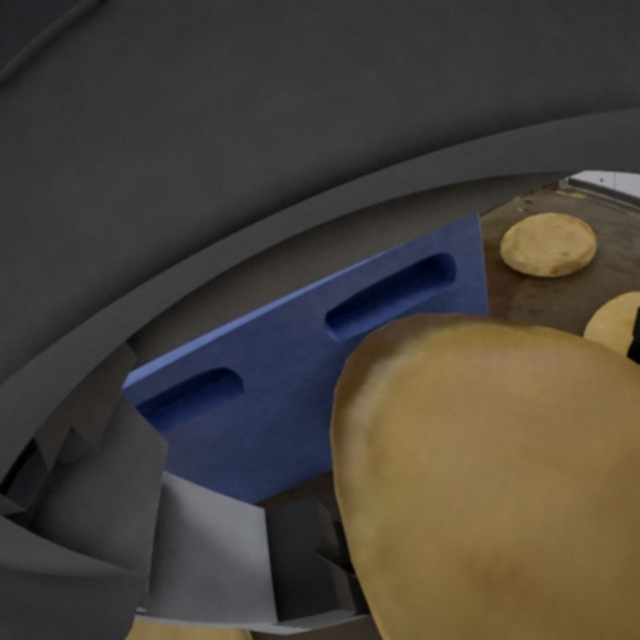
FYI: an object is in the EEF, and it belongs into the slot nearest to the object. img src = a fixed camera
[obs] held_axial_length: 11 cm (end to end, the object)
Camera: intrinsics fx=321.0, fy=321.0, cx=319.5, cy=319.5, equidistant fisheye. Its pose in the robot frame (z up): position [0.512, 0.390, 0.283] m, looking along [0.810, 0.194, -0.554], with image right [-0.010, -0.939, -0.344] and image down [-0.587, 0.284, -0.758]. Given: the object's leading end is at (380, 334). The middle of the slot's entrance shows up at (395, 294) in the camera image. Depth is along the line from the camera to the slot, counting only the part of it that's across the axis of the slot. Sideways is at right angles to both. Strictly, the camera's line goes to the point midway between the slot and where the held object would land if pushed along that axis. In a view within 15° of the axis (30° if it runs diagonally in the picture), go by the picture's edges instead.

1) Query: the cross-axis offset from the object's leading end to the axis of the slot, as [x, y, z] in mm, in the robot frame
[2.8, -9.0, 6.3]
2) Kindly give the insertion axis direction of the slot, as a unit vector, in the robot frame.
[0.95, 0.30, 0.00]
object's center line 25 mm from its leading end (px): (431, 382)
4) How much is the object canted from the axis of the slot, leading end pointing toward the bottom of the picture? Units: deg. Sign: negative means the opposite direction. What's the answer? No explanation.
4.3
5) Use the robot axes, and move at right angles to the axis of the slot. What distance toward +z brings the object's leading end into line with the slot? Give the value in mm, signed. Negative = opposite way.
6
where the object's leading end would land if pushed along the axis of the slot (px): (373, 325)
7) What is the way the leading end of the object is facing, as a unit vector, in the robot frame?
[0.93, 0.35, -0.07]
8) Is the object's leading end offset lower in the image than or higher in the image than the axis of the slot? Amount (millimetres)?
11 mm lower
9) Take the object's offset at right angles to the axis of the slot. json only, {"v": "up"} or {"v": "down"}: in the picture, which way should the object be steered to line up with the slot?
{"v": "up"}
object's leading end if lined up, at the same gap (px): (404, 302)
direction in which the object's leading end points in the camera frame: [-0.32, -0.40, 0.86]
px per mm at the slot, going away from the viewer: 2.7
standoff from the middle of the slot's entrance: 5 mm
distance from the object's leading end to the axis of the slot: 11 mm
